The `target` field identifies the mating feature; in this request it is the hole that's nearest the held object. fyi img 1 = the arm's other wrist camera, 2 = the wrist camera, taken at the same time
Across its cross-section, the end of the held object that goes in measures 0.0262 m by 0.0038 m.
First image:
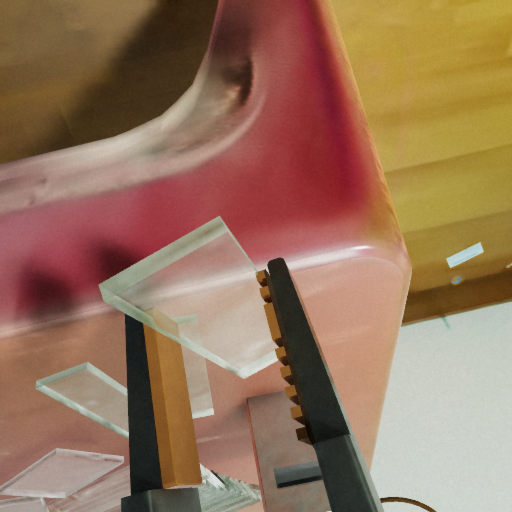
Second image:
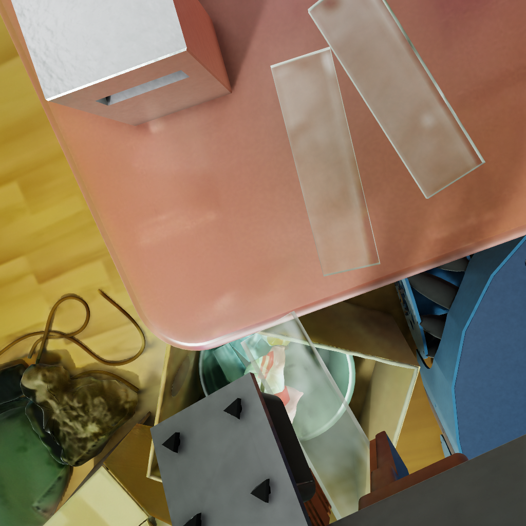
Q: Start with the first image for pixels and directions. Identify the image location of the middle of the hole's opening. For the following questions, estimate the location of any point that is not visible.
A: (306,472)

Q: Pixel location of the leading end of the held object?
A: (273,356)

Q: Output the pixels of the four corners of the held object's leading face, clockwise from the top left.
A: (239,369), (302,334), (307,344), (244,379)

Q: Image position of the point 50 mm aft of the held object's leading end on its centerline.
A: (230,320)

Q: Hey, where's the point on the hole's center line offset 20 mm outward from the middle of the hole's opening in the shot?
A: (309,459)

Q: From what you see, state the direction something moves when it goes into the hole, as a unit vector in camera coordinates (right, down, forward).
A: [0.02, 0.66, 0.75]

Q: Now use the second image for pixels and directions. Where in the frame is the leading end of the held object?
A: (266,327)

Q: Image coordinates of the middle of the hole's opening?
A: (142,88)

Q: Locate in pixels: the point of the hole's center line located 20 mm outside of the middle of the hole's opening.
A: (160,146)

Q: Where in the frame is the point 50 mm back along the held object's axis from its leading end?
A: (332,442)

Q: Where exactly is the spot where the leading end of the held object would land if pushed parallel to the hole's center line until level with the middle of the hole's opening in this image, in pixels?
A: (194,83)

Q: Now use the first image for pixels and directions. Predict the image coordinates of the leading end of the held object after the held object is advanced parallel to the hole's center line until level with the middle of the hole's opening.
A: (271,450)

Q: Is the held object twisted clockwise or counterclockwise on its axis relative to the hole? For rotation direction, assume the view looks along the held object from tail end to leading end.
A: Counterclockwise

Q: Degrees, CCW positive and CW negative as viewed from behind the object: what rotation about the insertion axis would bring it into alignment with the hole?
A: -12.8°

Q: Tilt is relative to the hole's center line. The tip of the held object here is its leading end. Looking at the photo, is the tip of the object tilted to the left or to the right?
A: To the right.

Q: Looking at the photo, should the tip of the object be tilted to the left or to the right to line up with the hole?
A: To the left.

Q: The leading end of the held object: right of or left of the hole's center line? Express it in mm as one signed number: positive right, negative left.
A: -18.6

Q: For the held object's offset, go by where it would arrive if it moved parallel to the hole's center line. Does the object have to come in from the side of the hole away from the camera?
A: Yes

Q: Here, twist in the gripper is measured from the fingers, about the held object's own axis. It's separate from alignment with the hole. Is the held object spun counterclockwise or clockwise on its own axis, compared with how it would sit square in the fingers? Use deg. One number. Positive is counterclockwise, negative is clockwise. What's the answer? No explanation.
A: 11.7

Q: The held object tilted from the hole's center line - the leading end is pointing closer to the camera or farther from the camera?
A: Farther

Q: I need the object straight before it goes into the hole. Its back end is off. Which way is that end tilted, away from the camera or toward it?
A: Toward the camera.
